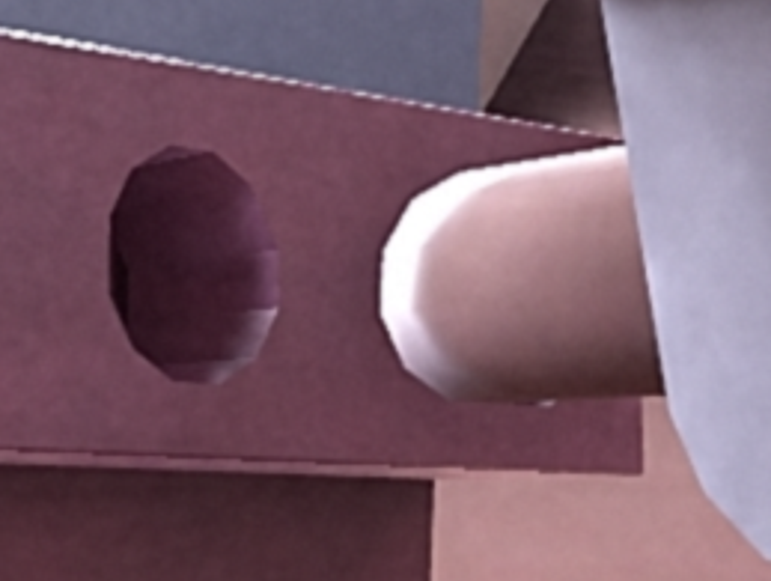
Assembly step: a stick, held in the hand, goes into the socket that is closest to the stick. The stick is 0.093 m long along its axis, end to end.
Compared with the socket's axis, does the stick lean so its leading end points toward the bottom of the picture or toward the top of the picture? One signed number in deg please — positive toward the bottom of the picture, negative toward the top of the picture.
-3

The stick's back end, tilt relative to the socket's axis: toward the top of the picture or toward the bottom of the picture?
Down

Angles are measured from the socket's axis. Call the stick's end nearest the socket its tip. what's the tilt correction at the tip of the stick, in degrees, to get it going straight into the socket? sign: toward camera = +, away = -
+17°

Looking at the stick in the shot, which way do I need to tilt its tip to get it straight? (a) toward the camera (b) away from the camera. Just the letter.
a

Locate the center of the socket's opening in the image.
[194, 264]

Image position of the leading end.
[480, 288]

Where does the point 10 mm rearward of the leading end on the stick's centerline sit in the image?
[593, 288]

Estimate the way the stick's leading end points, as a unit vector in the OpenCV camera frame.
[-0.30, 0.03, 0.95]

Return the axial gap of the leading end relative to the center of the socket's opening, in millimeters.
22

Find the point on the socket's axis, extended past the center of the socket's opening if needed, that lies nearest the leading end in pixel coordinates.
[466, 226]

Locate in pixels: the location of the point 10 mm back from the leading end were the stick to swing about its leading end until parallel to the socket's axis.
[638, 270]
